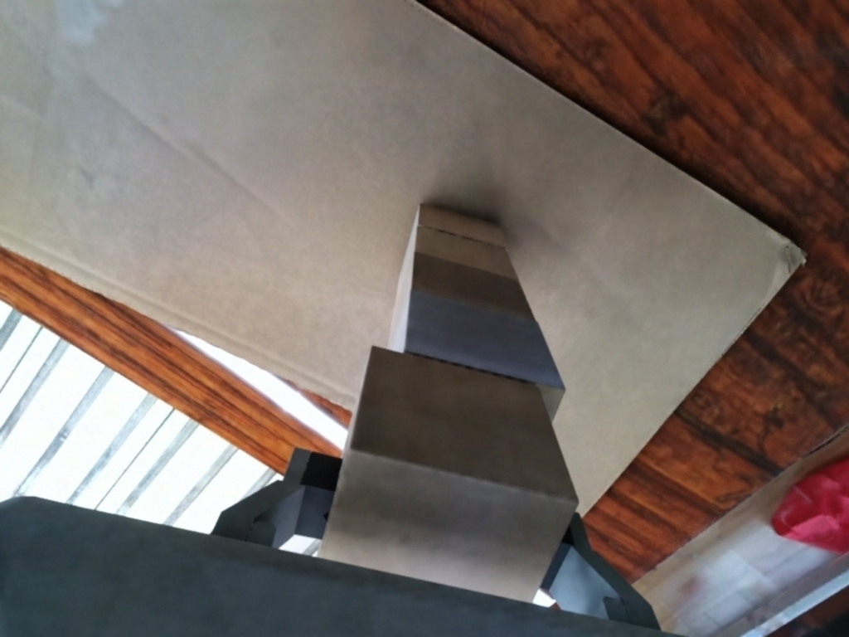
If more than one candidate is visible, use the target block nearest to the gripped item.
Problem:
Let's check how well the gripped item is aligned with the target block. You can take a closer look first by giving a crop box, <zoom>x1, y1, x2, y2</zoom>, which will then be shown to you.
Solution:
<zoom>240, 180, 690, 630</zoom>
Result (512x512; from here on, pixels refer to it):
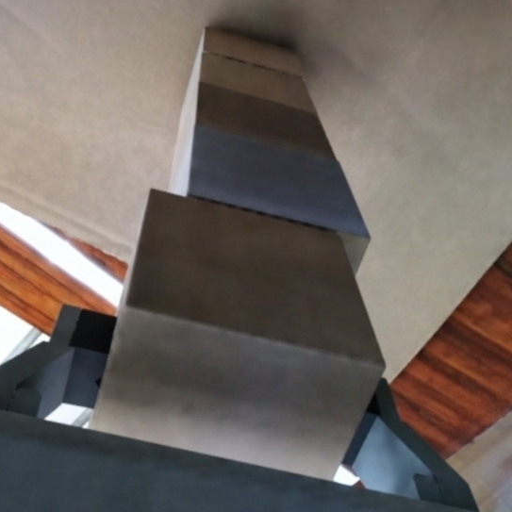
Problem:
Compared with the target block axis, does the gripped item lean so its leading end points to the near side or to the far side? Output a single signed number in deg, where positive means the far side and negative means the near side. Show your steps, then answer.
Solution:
If it were straight, the gripped item would be seen about 35° from end-on
It's seen about 34° from end-on
Its tail end leans 35 - 34 = 1° to the near side, so its leading end points to the far side
=> 1
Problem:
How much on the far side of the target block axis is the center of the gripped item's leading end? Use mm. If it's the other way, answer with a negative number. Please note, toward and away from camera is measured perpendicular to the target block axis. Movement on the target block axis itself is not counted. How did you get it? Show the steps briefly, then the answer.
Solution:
Leading end at (218, 294), target block at (251, 297)
Gap along the axis ≈ 3.3 mm
Pushed straight on, it lands at (218, 288)
Its miss has a component of 10.2 px to the near side
Scale that way ≈ 2.65 px/mm
Offset = 10.2 / 2.65 = 3.8 mm
=> -3.8
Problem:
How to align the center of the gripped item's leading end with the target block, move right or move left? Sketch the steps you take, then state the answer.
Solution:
Leading end at (218, 294), target block at (251, 297)
Gap along the axis ≈ 3.3 mm
Pushed straight on, it lands at (218, 288)
Its miss has a component of 32.6 px left
Scale that way ≈ 3.15 px/mm
Offset = 32.6 / 3.15 = 10.3 mm
=> Right
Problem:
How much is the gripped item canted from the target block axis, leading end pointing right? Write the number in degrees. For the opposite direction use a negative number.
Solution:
-1
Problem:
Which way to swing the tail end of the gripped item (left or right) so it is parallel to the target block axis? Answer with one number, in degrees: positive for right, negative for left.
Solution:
-1
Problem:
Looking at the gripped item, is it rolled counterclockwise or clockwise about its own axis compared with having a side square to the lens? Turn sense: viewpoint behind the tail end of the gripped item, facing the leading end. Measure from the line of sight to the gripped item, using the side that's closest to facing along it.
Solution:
Clockwise
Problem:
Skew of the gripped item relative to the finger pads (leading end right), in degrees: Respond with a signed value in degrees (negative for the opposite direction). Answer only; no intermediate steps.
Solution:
0
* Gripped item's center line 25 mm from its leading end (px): (219, 345)
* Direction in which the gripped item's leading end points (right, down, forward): [0.00, -0.38, 0.93]
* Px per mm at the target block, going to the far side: 2.6
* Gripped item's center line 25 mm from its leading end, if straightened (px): (218, 346)
